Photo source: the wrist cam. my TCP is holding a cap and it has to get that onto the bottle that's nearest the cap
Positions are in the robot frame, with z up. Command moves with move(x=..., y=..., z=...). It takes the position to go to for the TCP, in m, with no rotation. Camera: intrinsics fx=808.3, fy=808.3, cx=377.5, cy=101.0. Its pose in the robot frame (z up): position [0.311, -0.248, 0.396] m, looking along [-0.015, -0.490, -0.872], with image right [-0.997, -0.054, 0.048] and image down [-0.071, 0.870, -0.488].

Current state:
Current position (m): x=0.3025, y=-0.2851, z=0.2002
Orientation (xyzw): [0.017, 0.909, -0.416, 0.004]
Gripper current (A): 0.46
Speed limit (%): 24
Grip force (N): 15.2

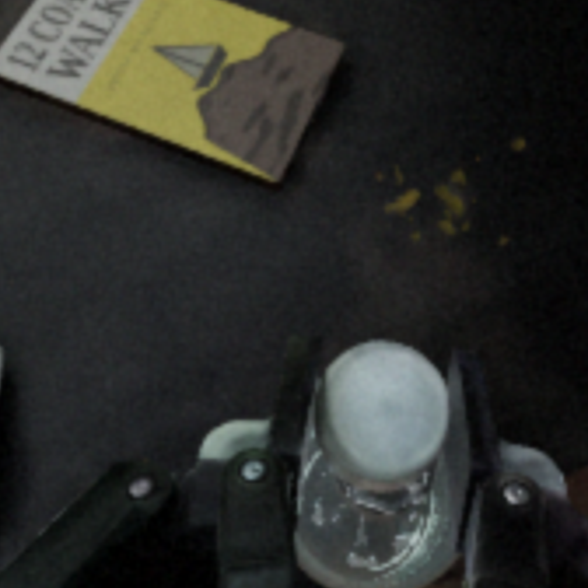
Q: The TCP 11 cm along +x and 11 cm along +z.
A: move(x=0.4125, y=-0.2851, z=0.3102)
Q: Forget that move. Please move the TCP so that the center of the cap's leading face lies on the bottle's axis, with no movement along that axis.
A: move(x=0.3003, y=-0.2791, z=0.2002)
